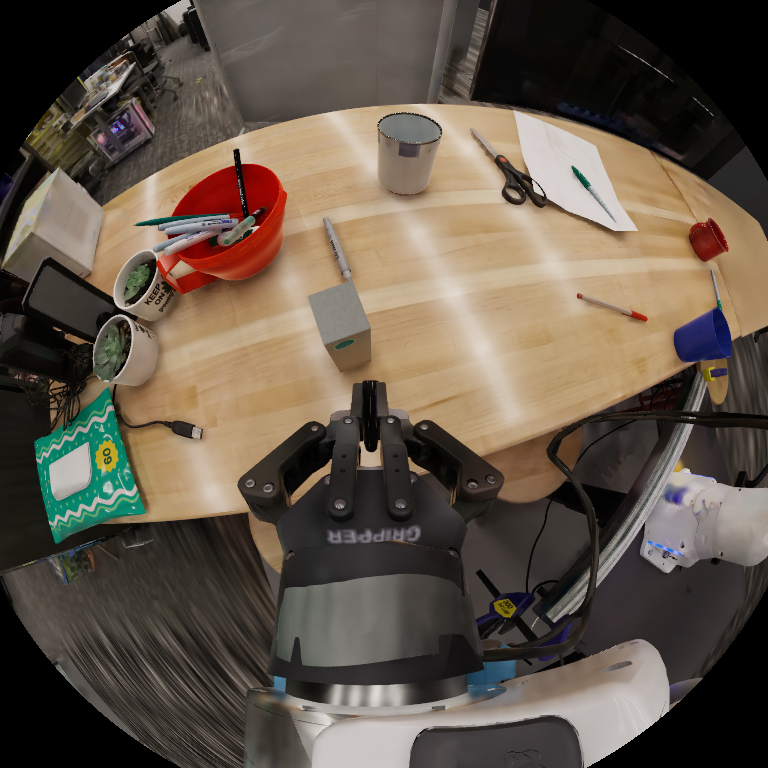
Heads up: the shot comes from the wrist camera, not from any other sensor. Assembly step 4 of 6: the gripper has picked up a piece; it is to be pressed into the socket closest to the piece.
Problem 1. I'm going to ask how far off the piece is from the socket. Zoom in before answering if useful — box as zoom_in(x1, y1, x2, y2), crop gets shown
zoom_in(280, 260, 450, 430)
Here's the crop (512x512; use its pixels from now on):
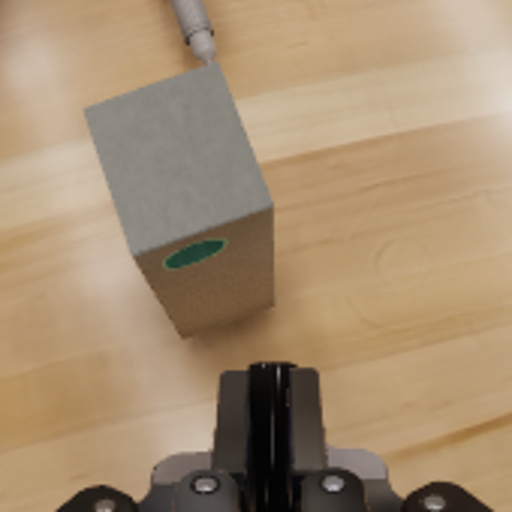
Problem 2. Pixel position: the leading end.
(271, 364)
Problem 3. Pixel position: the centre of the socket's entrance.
(193, 254)
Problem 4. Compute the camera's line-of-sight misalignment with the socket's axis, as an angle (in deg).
74°
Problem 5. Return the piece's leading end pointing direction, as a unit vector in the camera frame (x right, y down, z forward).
[-0.02, -0.99, 0.10]
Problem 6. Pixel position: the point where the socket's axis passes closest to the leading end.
(238, 376)
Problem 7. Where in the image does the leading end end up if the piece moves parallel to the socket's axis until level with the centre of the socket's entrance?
(226, 243)
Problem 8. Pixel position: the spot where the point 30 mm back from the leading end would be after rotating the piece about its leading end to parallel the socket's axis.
(316, 484)
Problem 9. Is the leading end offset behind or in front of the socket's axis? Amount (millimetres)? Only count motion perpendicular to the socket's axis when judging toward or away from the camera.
Can't tell exactly from this view: probably between 4 mm in front and 7 mm behind. I'd look again from closer, or from another side.
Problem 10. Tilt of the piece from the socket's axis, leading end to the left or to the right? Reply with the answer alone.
Right
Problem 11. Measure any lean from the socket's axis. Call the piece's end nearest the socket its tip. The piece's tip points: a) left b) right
b
